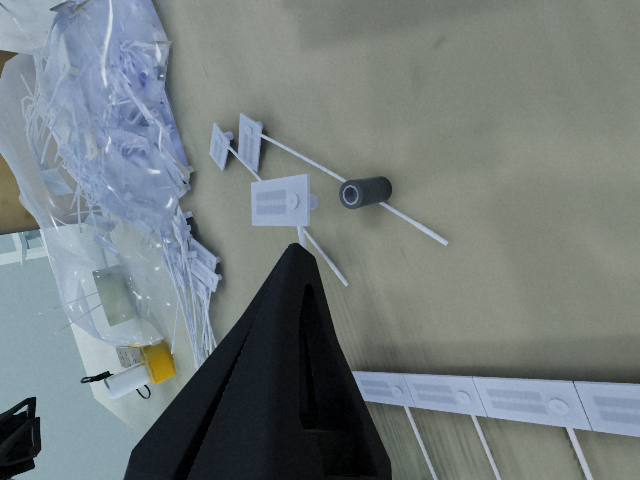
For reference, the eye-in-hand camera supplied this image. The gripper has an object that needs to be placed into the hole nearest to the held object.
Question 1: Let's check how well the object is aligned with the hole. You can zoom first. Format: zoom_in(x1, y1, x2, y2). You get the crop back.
zoom_in(250, 140, 370, 260)
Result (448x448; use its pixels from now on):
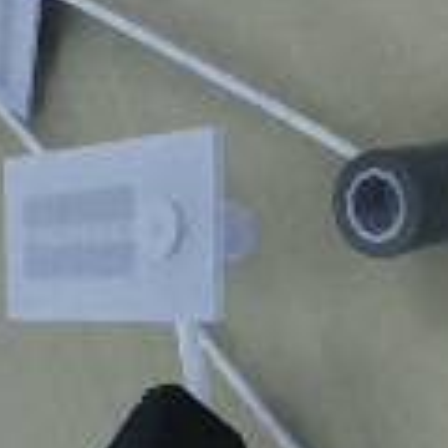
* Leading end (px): [236, 231]
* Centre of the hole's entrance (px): [375, 205]
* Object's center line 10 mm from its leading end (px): [170, 228]
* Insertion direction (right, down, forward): [0.66, -0.22, 0.71]
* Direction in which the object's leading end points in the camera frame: [0.70, -0.05, 0.71]
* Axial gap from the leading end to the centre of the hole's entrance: 27.1 mm
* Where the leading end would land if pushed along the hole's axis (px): [376, 204]
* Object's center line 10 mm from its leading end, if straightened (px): [173, 243]

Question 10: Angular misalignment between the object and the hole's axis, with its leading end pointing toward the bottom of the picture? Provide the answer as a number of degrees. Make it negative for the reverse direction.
9.8

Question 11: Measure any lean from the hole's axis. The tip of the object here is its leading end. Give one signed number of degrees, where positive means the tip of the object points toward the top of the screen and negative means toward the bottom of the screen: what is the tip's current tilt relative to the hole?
-9.8
